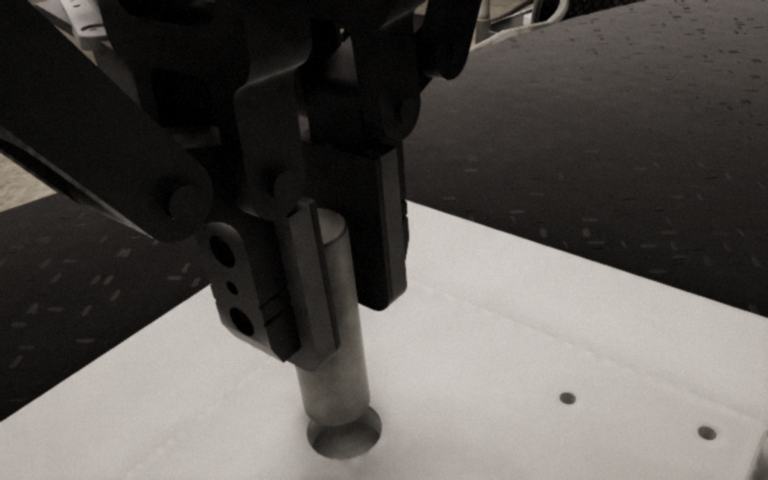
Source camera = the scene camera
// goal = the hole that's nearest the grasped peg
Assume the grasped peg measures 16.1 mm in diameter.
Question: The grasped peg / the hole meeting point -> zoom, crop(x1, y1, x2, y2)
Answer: crop(240, 310, 400, 470)
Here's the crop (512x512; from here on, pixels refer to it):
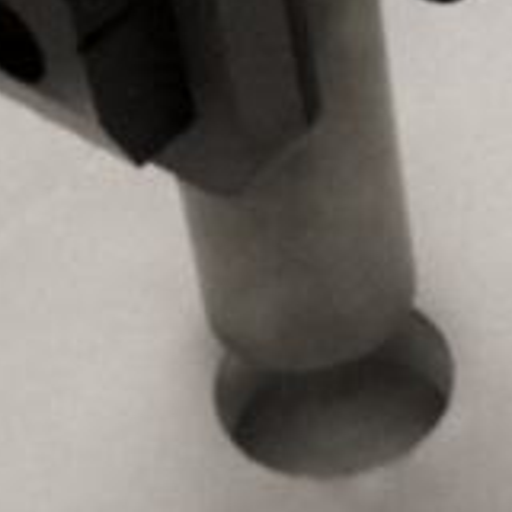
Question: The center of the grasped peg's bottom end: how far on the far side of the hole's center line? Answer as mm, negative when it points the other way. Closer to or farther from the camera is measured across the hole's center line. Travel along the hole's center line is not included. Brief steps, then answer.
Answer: Bottom at (311, 292), hole at (334, 379)
Gap along the axis ≈ 0.6 mm
Pushed straight in, it lands at (311, 297)
Its miss has a component of 83.9 px farther from the camera
Scale that way ≈ 10.22 px/mm
Offset = 83.9 / 10.22 = 8.2 mm
Answer: 8.2
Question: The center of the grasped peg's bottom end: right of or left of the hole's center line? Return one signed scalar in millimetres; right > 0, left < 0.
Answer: -0.8
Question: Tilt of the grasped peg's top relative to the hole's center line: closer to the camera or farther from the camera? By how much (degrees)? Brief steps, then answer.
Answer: If it were straight, the grasped peg would be seen about 44° from end-on
It's seen about 44° from end-on
Its top leans 44 - 44 = 0°
Answer: 0°
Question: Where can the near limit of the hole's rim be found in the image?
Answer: (347, 474)
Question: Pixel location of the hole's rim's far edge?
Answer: (321, 291)
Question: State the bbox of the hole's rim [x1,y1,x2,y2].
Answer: [215, 290, 453, 476]
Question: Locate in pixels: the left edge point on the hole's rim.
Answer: (214, 399)
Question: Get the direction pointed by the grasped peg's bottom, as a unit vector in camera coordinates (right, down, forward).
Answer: [0.08, 0.83, 0.55]
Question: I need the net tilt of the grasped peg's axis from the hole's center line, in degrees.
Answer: 1
